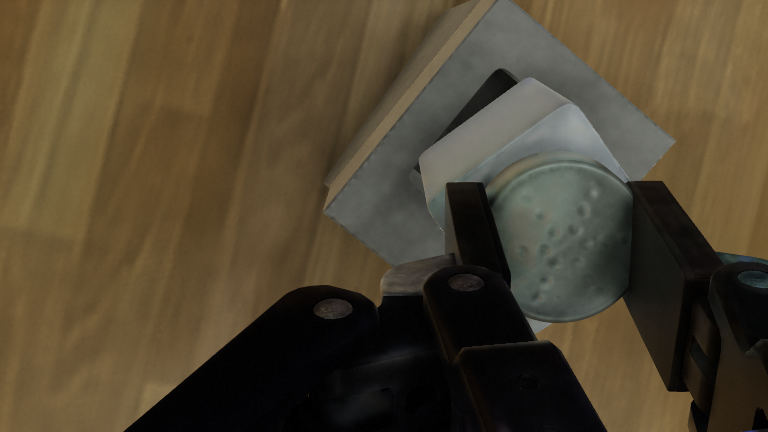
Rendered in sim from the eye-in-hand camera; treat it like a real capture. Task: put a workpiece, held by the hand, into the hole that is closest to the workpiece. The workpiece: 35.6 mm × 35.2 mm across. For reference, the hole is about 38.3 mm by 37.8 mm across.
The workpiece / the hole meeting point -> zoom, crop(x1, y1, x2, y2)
crop(340, 40, 660, 360)
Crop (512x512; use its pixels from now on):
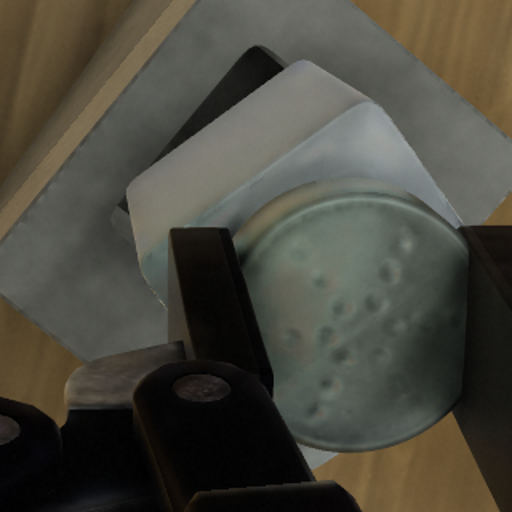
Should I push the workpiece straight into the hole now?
Not yet. Turn the workpiece 14° anticlockwise, as seen from its back end. Then push it straight in.
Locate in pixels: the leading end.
(277, 212)
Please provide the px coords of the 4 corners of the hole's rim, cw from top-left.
(256, 37), (437, 189), (282, 365), (103, 221)
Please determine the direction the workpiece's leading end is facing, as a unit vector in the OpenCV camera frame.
[0.00, -0.24, 0.97]
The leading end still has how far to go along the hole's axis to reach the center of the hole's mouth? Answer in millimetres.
Can't tell exactly when looking along the axis: about 0 to 18 mm. A side view would help.
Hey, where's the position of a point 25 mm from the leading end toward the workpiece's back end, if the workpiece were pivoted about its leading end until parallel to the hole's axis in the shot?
(301, 243)
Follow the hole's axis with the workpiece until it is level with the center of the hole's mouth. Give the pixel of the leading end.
(270, 203)
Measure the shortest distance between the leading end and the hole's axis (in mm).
0.3
